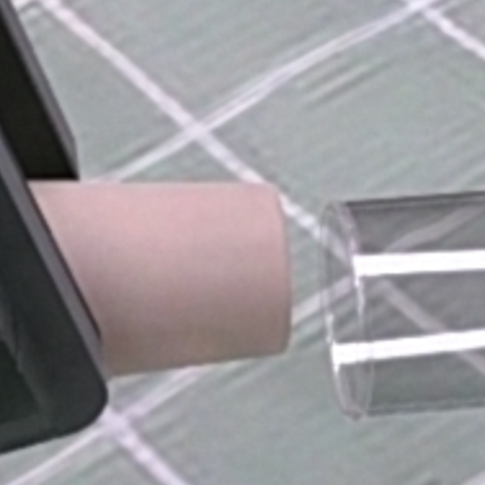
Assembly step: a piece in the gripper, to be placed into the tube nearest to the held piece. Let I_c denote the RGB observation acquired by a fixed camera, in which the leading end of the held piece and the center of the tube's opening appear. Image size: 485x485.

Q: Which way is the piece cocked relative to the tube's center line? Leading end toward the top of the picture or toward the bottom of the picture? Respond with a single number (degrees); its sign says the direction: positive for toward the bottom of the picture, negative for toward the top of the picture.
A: +1
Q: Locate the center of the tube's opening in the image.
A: (337, 311)
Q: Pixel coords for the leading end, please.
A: (280, 268)
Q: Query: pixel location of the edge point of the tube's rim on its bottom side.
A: (346, 409)
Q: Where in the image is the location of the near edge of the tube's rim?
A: (353, 311)
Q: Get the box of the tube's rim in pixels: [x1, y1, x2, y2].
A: [320, 215, 356, 408]
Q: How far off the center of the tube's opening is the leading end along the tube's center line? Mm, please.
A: 4.5 mm
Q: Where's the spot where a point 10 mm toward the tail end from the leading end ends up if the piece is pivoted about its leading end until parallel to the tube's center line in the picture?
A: (169, 276)
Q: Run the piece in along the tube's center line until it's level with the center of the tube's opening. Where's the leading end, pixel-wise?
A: (330, 264)
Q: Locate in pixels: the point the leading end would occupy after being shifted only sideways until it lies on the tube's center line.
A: (287, 315)
